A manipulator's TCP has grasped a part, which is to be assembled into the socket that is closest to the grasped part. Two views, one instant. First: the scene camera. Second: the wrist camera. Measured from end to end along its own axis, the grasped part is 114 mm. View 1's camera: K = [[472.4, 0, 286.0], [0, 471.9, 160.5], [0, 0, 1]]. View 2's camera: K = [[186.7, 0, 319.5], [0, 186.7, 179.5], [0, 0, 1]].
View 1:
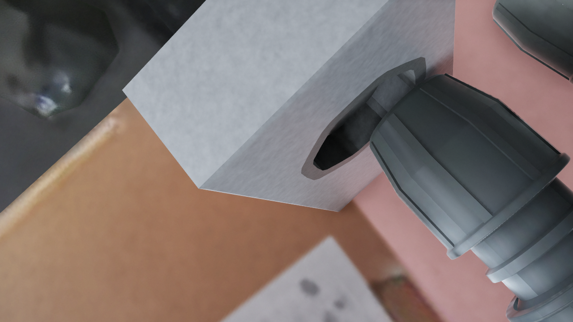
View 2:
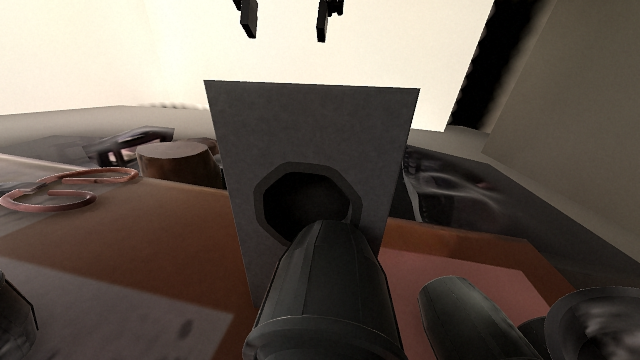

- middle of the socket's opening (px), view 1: (365, 123)
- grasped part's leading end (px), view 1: (404, 110)
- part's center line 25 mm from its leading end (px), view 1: (459, 162)
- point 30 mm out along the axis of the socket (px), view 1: (435, 194)
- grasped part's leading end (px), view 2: (331, 245)
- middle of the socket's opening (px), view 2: (306, 212)
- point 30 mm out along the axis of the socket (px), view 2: (290, 269)
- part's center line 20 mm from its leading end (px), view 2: (329, 284)
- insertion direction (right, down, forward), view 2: [0.11, -0.45, 0.89]
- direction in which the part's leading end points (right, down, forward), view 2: [0.11, -0.46, 0.88]
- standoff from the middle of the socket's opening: 1 mm
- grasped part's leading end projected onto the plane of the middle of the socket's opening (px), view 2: (331, 243)
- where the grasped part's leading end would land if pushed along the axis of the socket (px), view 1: (401, 107)

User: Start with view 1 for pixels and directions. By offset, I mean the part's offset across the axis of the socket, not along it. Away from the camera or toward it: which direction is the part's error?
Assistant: Away from the camera.

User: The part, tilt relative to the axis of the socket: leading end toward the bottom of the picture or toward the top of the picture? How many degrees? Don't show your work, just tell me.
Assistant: 0°
